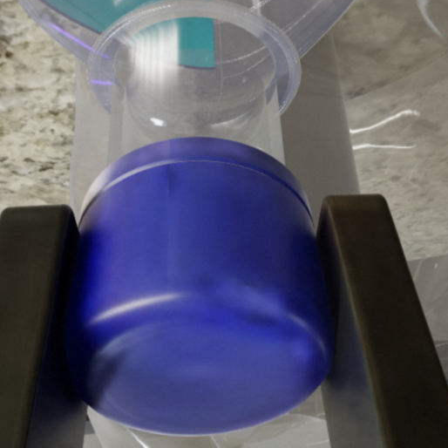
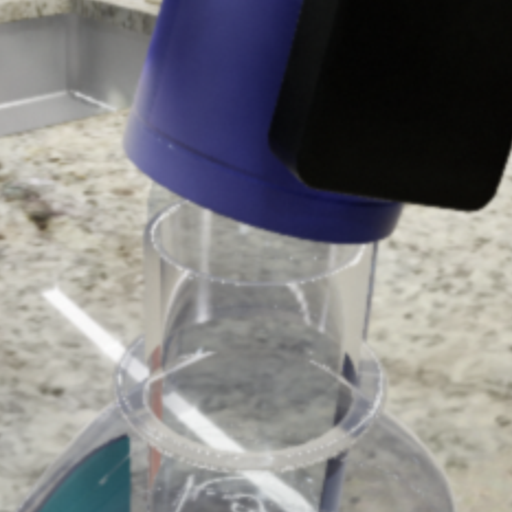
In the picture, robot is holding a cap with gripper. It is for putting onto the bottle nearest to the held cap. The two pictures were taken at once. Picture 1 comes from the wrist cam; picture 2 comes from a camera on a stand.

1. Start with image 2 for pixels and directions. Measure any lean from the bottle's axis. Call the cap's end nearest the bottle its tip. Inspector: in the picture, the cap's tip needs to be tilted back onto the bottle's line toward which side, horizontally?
Right
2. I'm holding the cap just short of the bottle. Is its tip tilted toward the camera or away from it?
Toward the camera.
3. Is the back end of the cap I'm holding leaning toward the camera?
No.
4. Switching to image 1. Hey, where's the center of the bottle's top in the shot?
(197, 187)
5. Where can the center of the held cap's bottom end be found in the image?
(197, 226)
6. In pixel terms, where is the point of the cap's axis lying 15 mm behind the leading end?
(199, 317)
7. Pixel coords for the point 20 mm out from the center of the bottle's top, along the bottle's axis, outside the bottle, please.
(199, 326)
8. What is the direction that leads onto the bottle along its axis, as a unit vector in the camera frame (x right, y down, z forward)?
[-0.05, -0.87, 0.50]
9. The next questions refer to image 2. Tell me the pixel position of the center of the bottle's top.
(258, 232)
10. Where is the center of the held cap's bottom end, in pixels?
(259, 180)
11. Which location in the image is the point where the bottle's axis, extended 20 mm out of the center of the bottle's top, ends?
(262, 51)
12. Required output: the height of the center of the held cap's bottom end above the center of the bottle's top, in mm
6
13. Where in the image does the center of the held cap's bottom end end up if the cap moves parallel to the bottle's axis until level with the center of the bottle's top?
(258, 232)
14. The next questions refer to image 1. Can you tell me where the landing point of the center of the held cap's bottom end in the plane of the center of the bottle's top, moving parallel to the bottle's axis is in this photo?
(196, 188)
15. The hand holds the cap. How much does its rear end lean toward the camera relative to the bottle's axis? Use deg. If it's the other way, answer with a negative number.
+17
